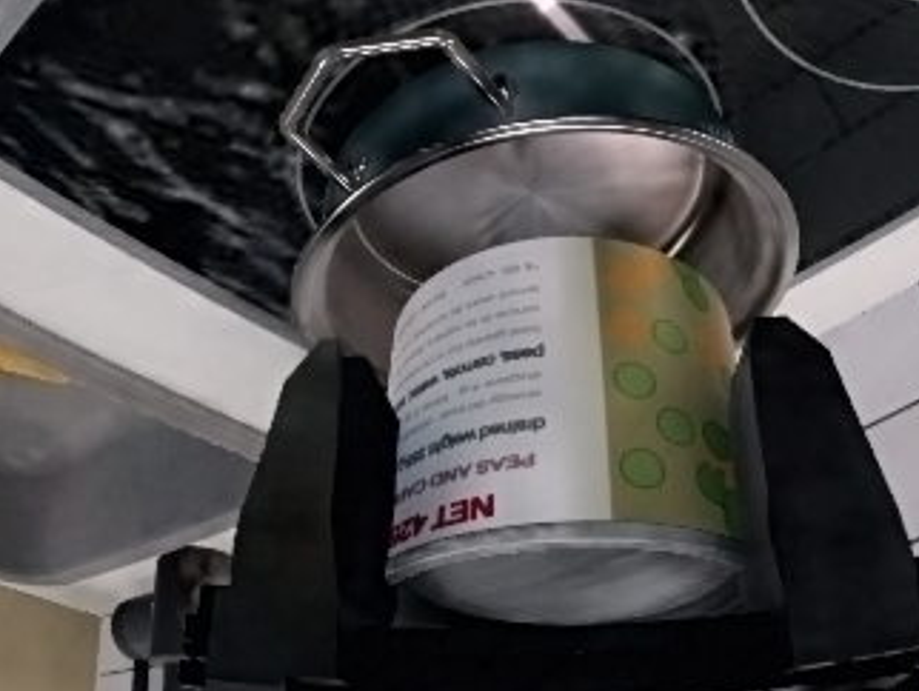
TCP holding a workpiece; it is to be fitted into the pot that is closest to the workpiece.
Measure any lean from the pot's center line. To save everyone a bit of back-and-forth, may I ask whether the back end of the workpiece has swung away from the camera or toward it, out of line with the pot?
Toward

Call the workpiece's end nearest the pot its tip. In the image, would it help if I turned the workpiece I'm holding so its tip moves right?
No

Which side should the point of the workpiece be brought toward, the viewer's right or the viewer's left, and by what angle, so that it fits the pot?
The viewer's left, 6°

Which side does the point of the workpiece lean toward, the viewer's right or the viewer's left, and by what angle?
The viewer's right, 6°

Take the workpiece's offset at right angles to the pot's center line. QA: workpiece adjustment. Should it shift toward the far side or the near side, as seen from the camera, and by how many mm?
Near side, 5.0 mm

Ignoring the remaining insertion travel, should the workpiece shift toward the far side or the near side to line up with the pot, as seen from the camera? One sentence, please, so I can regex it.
It should shift toward the near side.
